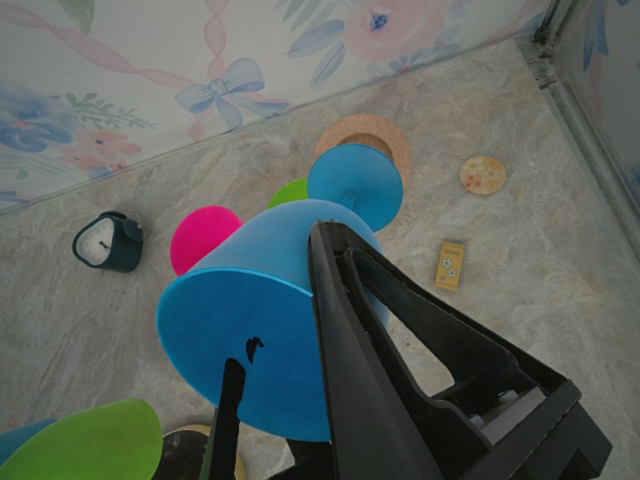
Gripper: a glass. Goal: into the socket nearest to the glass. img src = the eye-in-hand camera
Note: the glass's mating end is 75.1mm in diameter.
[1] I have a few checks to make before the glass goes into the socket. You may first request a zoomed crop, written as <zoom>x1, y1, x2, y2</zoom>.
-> <zoom>120, 90, 480, 450</zoom>
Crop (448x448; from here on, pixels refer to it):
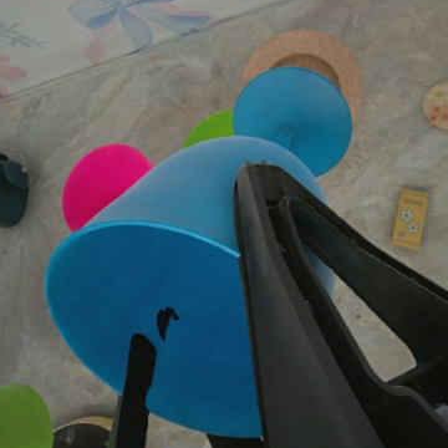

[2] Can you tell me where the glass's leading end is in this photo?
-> [290, 127]

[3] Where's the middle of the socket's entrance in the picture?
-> [300, 95]

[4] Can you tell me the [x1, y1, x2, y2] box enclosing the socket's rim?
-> [260, 53, 341, 134]

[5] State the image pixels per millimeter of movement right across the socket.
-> 1.0

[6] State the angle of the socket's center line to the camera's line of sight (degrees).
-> 9

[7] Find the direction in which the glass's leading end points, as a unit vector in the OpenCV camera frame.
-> [0.28, -0.48, 0.83]

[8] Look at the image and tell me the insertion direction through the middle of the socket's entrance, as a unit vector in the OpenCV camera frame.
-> [0.12, -0.37, 0.92]

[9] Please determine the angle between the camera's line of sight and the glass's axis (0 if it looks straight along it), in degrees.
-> 24

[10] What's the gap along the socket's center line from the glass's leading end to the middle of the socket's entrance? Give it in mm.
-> Hard to tell from nearly end-on: roughly 137 to 178 mm. A side view would help.

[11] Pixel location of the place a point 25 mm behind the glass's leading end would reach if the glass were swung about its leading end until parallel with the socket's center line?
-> [289, 137]

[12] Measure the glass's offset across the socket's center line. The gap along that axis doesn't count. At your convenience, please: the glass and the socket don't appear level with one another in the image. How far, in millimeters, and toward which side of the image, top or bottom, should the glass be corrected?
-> Toward the bottom, 3.4 mm

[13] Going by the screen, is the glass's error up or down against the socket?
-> The error is up on the screen.

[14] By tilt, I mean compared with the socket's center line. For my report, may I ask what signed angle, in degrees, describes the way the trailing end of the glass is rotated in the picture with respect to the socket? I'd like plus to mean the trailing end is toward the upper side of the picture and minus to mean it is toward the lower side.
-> -8°

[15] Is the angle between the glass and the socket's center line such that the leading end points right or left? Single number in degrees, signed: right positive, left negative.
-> +10

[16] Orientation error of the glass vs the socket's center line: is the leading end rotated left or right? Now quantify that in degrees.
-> 10 degrees right
